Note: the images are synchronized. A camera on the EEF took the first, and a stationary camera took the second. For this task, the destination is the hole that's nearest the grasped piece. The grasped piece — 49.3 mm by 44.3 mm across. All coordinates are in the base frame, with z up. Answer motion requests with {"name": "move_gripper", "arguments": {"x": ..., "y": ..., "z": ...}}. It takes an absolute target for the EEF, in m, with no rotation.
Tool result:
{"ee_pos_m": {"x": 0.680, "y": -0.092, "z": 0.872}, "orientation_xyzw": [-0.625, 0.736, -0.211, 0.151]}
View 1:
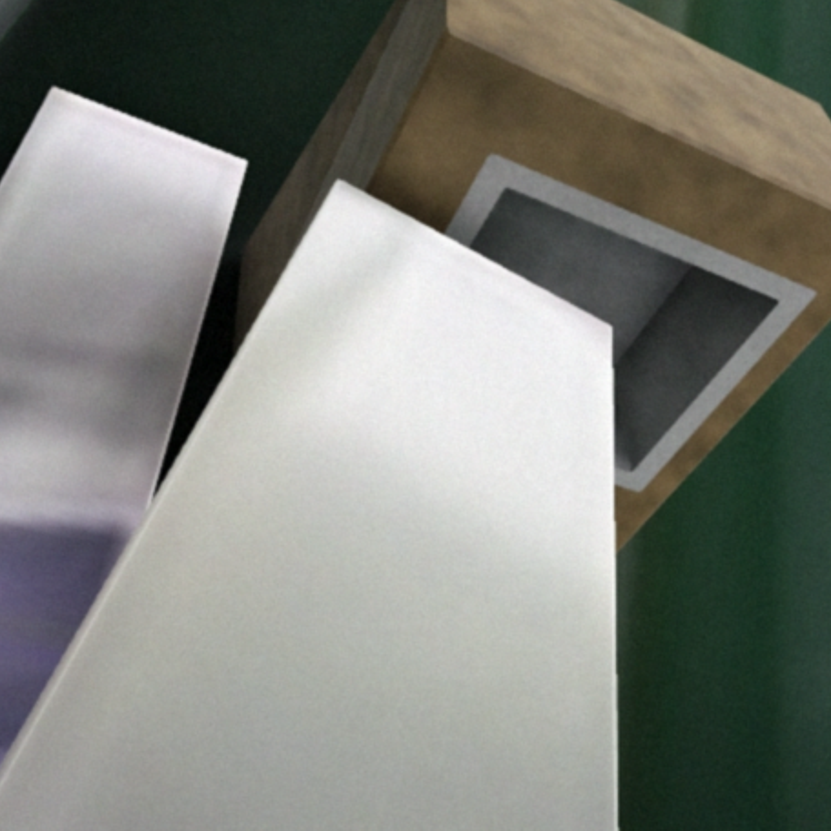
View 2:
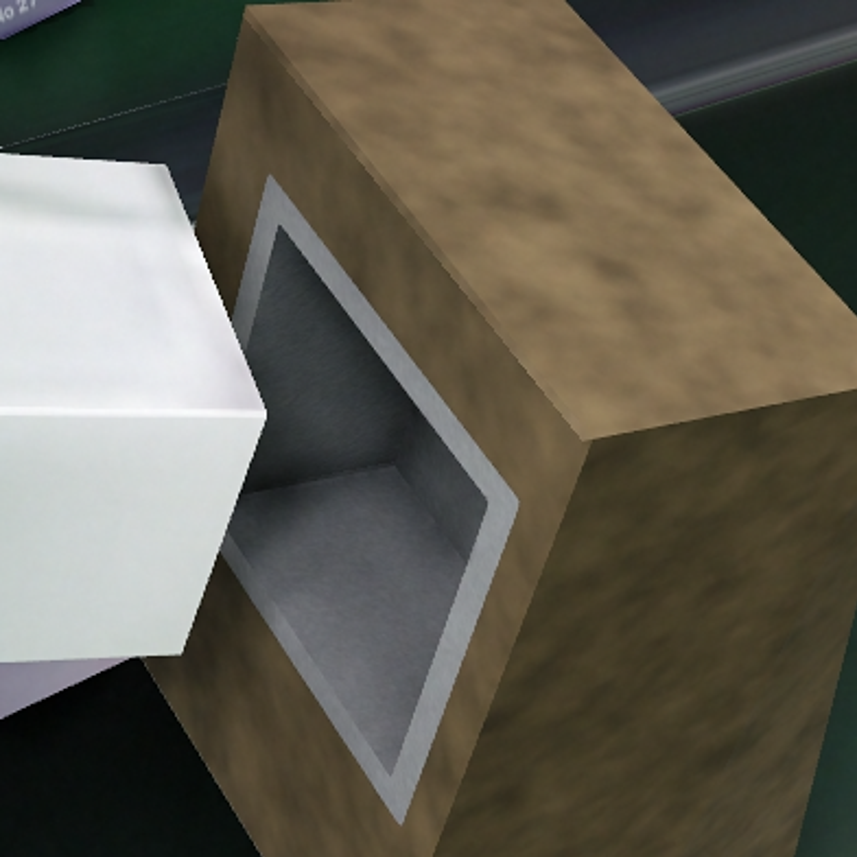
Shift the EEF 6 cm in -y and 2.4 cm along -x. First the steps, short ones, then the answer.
Now at {"x": 0.680, "y": -0.092, "z": 0.872}
Move by {"x": -0.024, "y": -0.060, "z": 0.000}
x: 0.680 - 0.024 = 0.656
y: -0.092 - 0.060 = -0.152
z: 0.872 + 0.000 = 0.872
Answer: {"name": "move_gripper", "arguments": {"x": 0.656, "y": -0.152, "z": 0.872}}
